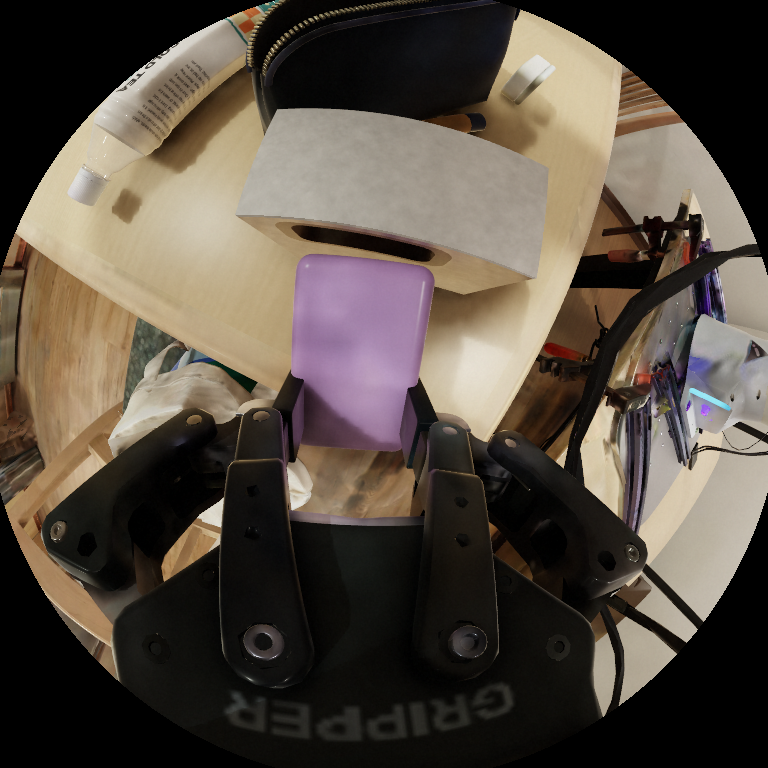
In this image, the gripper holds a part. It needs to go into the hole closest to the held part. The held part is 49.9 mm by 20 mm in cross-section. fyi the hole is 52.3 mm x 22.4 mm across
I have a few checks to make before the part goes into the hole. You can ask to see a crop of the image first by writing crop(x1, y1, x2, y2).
crop(200, 80, 610, 490)
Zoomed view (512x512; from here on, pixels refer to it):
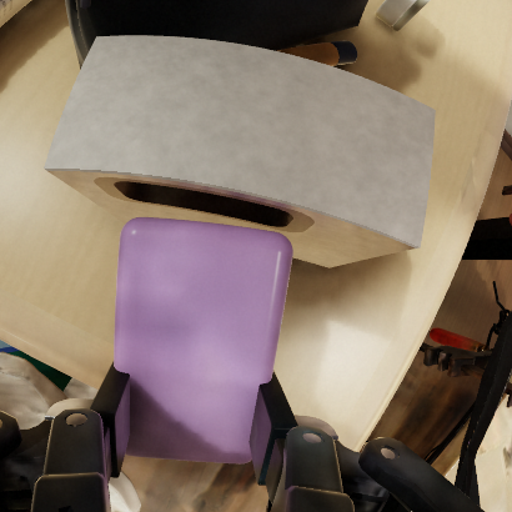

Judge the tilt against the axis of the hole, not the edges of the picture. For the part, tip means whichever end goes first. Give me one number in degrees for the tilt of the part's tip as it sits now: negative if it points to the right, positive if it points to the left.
+6°

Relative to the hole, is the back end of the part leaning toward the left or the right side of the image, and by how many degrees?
Toward the right side, 6 degrees

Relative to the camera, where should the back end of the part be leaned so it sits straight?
Toward the camera

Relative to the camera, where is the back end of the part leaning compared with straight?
Away from the camera

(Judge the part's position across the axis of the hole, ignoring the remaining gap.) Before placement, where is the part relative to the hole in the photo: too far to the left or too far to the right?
It's too far to the right.

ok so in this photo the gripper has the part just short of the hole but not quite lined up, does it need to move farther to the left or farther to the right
farther to the left

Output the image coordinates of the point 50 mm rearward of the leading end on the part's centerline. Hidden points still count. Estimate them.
[191, 380]

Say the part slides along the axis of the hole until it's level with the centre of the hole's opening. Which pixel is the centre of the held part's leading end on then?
[213, 205]

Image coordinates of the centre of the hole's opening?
[203, 202]

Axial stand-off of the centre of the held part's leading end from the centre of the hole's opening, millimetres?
5.8 mm

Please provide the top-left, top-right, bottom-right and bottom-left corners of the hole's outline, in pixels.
[107, 179], [298, 214], [283, 229], [128, 200]

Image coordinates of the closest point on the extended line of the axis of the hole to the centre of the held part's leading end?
[198, 220]

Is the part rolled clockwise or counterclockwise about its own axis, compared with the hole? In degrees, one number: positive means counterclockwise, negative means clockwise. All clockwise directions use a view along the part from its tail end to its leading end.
-6

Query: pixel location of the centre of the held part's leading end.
[209, 223]
